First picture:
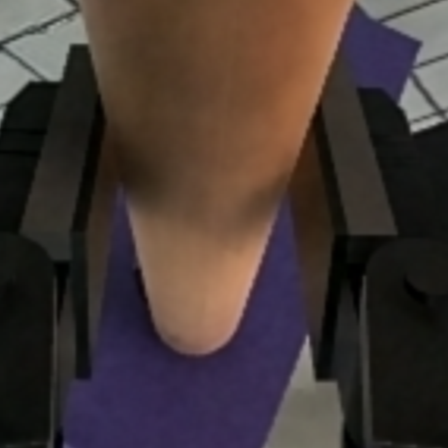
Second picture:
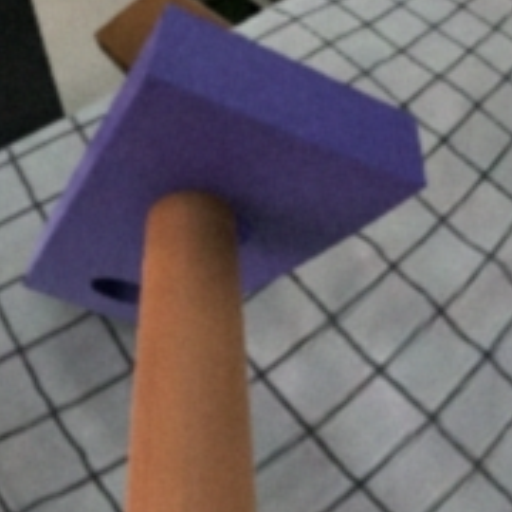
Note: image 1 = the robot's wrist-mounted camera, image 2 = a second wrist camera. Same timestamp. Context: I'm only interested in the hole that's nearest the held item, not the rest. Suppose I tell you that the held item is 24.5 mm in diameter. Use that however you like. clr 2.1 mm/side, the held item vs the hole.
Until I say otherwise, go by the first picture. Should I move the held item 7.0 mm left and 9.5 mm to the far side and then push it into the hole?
No. Swing the held item's back end 4° right and 15° to the far side, pivoting on its leading end. Then make that move, and guide it straight in.
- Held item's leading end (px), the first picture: (196, 306)
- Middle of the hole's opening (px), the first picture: (184, 269)
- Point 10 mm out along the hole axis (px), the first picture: (189, 254)
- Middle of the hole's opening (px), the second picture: (204, 228)
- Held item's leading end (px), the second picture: (191, 219)
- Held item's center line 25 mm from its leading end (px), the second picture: (191, 293)
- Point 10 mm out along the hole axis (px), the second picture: (199, 258)
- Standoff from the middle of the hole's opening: 3.3 mm
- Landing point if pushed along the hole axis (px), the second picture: (193, 208)
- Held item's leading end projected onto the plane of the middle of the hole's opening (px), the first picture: (194, 311)
